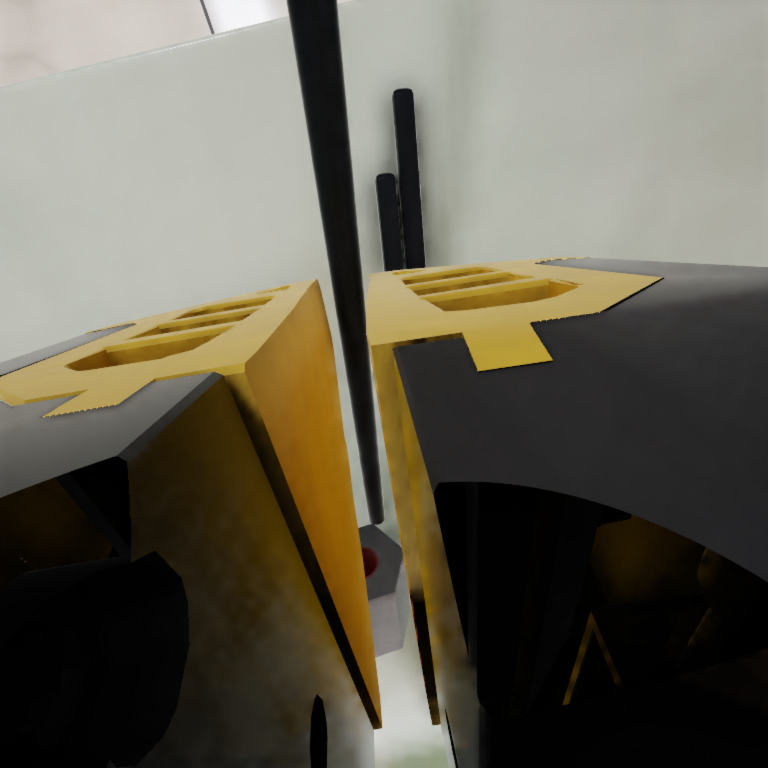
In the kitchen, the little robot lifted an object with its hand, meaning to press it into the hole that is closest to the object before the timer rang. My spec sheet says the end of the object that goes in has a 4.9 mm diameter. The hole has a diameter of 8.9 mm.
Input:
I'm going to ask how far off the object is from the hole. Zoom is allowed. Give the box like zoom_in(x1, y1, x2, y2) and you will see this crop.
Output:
zoom_in(290, 430, 450, 590)
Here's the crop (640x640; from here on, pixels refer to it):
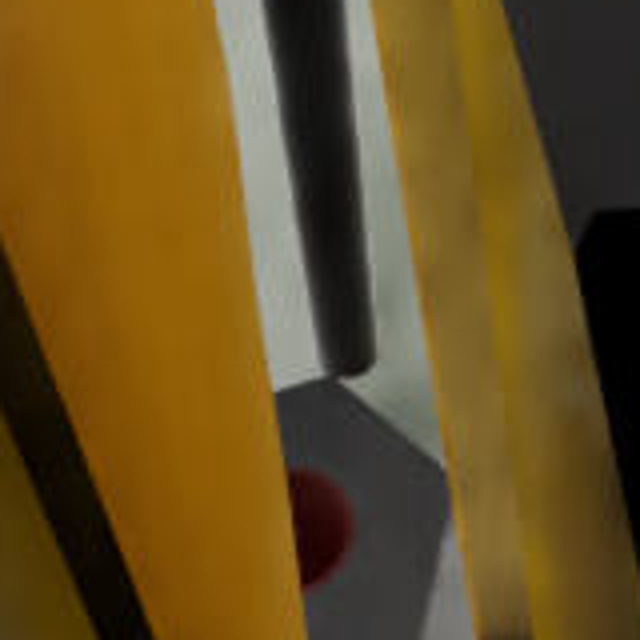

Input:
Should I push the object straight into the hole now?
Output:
Not yet. Tilt the object's back end 5° toward the camera, pivoting on its leading end. Move the object 6 mm left and 2 mm toward the camera. Then slide it straight in.

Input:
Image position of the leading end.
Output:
(348,361)

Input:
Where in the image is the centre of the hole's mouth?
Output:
(286,530)

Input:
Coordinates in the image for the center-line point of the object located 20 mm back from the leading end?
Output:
(323,161)

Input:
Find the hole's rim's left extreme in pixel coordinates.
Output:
(224,544)

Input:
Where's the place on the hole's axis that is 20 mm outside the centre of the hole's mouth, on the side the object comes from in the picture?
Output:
(253,382)

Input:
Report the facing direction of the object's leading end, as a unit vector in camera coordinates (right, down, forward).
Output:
[0.07, 0.79, 0.61]

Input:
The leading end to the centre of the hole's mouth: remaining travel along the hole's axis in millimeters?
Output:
17 mm

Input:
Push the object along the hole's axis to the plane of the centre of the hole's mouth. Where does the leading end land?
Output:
(367,483)

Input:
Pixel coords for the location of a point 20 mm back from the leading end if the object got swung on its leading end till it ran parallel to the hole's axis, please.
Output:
(320,183)
